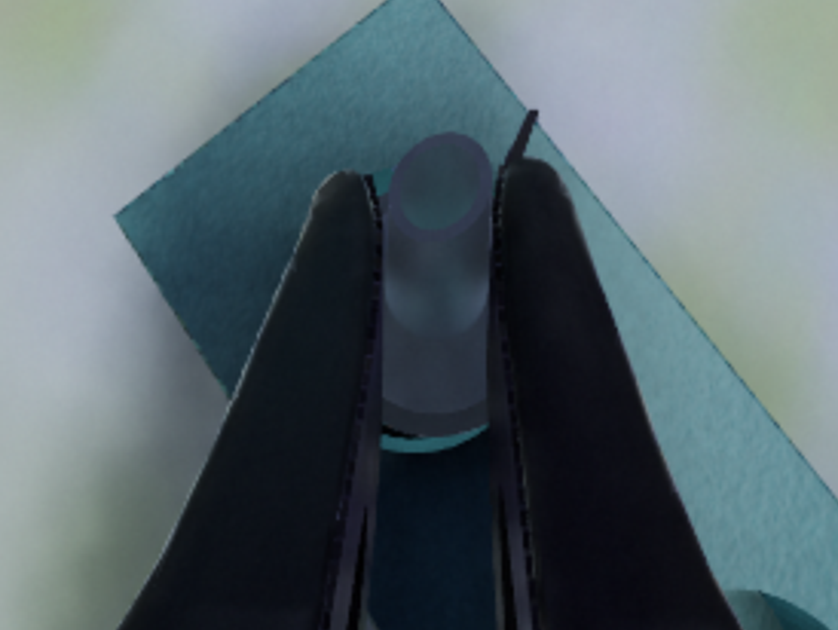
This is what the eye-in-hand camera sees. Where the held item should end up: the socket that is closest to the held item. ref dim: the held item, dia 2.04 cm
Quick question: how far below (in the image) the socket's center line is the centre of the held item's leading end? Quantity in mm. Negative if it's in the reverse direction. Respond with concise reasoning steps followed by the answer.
Leading end at (435,303), socket at (416,301)
Gap along the axis ≈ 1.7 mm
Pushed straight in, it lands at (435,304)
Its miss has a component of 3.1 px toward the bottom of the picture
Scale that way ≈ 12.39 px/mm
Offset = 3.1 / 12.39 = 0.3 mm
So: 0.3

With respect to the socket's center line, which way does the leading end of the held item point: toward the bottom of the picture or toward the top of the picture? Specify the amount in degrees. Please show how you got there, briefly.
Leading end at (435,303)
30 mm back along its center line: (437,237)
If it were straight, that would be at (444,281)
The difference has a component of 44.6 px toward the top of the picture
At about 15.82 px/mm, that's 44.6 / 15.82 = 2.8 mm
Its back end leans asin(2.8 / 30) = 5° that way, so its leading end points toward the bottom of the picture
So: 5 degrees down

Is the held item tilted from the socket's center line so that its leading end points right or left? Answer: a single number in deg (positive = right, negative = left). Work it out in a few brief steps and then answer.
Leading end at (435,303)
30 mm back along its center line: (437,237)
If it were straight, that would be at (444,281)
The difference has a component of 7.0 px left
At about 14.38 px/mm, that's 7.0 / 14.38 = 0.5 mm
Its back end leans asin(0.5 / 30) = 1° that way, so its leading end points right
So: 1
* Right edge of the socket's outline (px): (545,301)
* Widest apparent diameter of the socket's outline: 289 px
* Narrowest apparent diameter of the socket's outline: 257 px
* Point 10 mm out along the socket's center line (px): (417,295)
